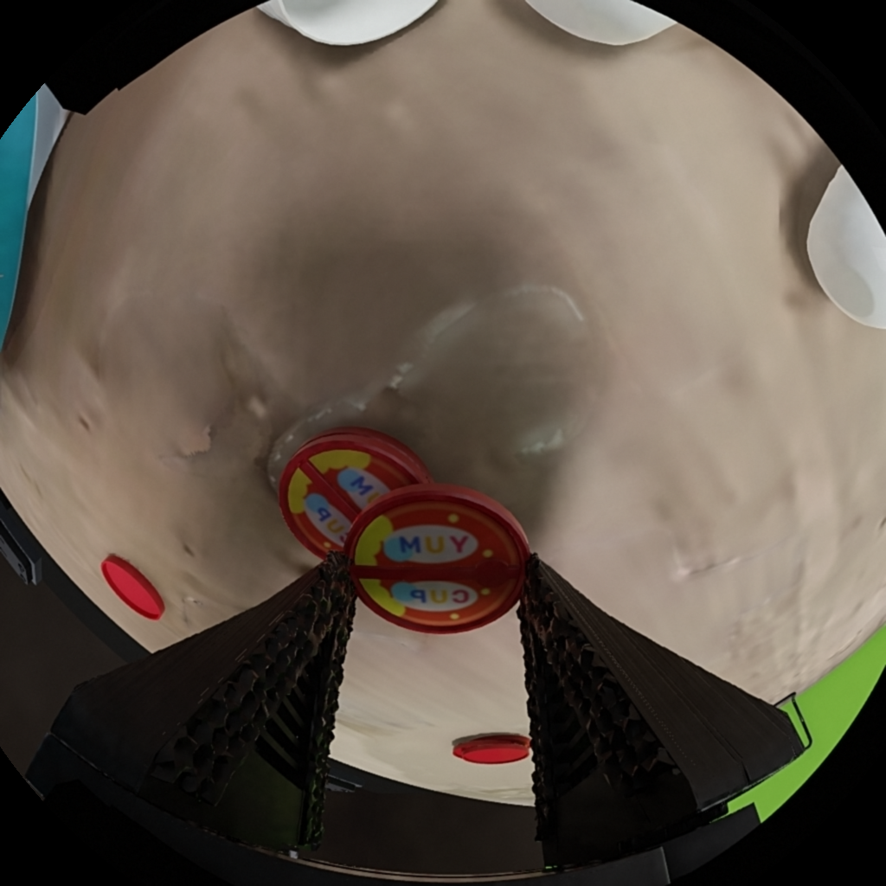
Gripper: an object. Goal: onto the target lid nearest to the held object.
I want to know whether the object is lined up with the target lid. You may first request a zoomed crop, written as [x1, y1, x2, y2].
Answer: [200, 350, 730, 880]
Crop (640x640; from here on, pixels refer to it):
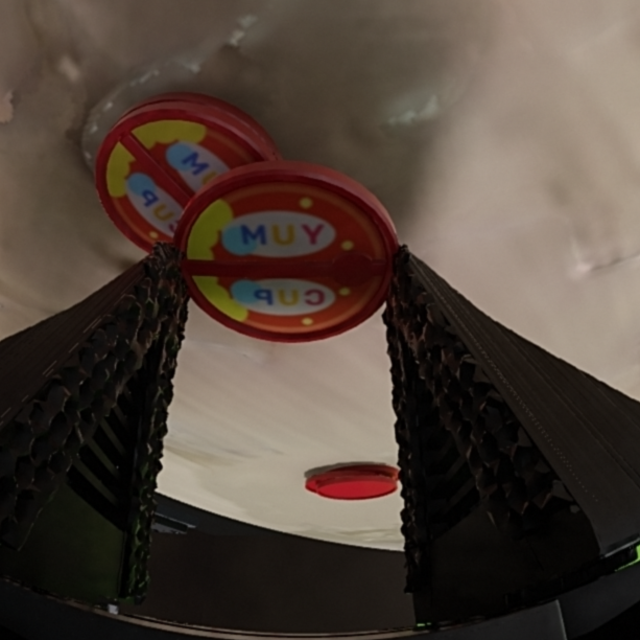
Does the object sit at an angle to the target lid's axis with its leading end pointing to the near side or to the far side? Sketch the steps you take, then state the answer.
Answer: If it were straight, the object would be seen about 45° from end-on
It's seen about 40° from end-on
Its back end leans 45 - 40 = 5° to the near side, so its leading end points to the far side
Answer: Far side
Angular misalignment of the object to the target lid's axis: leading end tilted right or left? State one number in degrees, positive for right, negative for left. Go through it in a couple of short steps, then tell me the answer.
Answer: Leading end at [286, 259]
10 mm back along its center line: [282, 289]
If it were straight, that would be at [282, 292]
The difference has a component of 0.8 px left
At about 4.83 px/mm, that's 0.8 / 4.83 = 0.2 mm
Its back end leans asin(0.2 / 10) = 1° that way, so its leading end points right
Answer: +1
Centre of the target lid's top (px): [184, 200]
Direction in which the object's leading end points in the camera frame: [0.05, -0.36, 0.93]
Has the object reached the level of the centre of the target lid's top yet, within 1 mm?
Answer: No
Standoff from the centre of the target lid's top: 13.4 mm
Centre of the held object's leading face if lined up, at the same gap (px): [170, 236]
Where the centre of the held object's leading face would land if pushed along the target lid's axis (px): [289, 220]
